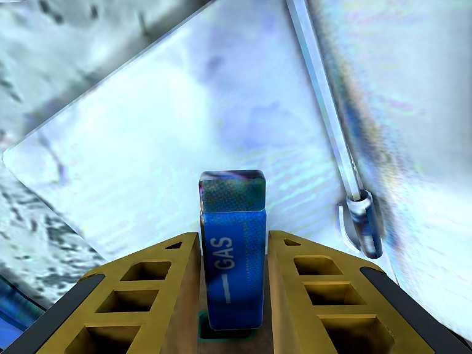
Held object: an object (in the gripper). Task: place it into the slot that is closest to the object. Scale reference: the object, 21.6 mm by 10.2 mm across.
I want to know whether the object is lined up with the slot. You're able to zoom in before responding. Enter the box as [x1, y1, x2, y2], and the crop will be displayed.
[90, 90, 340, 340]
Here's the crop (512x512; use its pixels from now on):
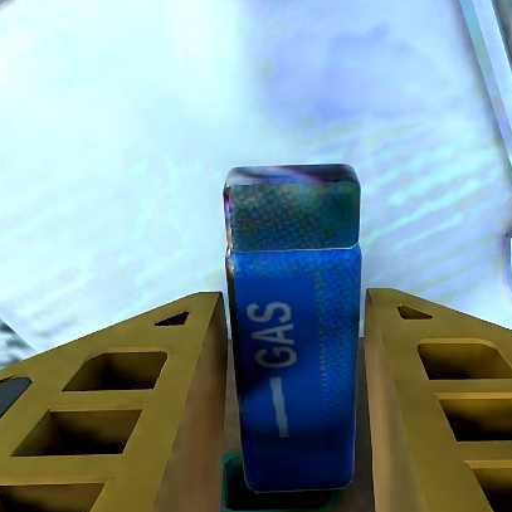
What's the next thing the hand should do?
Tilt the object's tail end 6° towards the camera, pivoting on its leading end. Move the object 5 mm left. Then push it straight in.
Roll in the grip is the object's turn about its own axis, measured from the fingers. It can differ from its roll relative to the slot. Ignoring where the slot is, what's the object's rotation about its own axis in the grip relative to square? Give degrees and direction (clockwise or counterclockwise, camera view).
2° counterclockwise
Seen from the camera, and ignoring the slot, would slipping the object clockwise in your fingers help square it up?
Yes
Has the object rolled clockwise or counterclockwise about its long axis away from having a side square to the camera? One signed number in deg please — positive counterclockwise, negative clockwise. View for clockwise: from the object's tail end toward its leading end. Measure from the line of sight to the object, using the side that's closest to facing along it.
1
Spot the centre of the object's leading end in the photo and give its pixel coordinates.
(298, 473)
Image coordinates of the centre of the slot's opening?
(276, 481)
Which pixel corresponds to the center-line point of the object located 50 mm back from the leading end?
(293, 266)
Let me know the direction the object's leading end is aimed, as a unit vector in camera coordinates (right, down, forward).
[0.02, 0.91, 0.41]
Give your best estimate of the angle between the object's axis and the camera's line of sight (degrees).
36°
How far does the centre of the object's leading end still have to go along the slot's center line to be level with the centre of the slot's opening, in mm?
3 mm
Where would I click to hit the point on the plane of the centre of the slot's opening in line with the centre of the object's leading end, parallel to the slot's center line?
(298, 481)
